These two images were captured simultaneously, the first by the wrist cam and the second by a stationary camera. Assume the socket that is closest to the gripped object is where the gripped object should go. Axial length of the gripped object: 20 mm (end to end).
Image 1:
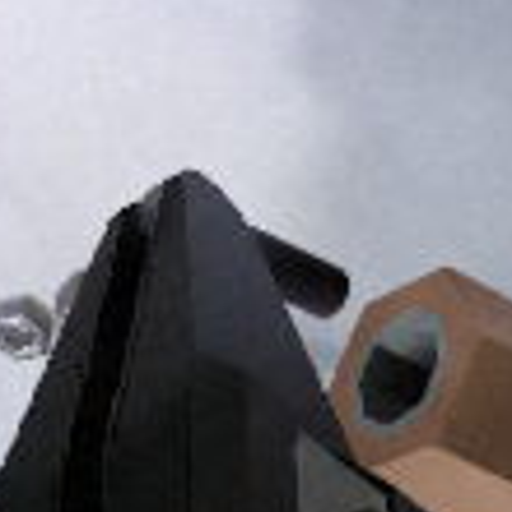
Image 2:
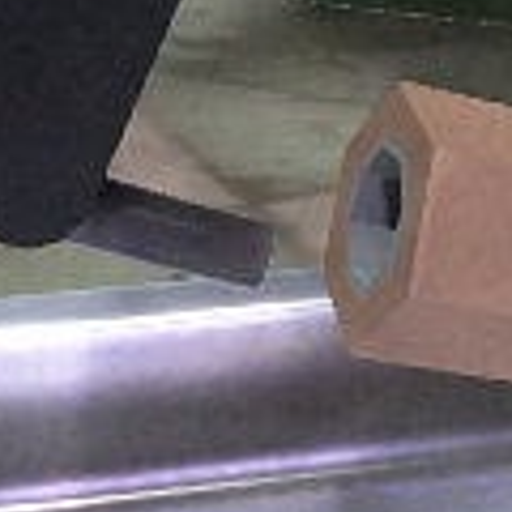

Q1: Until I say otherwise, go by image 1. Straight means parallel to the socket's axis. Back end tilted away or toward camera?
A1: toward

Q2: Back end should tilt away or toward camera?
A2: away

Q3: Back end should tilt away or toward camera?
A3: away

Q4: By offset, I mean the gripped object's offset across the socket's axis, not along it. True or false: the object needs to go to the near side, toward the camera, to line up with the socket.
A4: True

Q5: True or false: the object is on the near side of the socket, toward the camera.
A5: False

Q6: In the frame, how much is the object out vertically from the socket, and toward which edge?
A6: 3.4 mm, toward the top edge
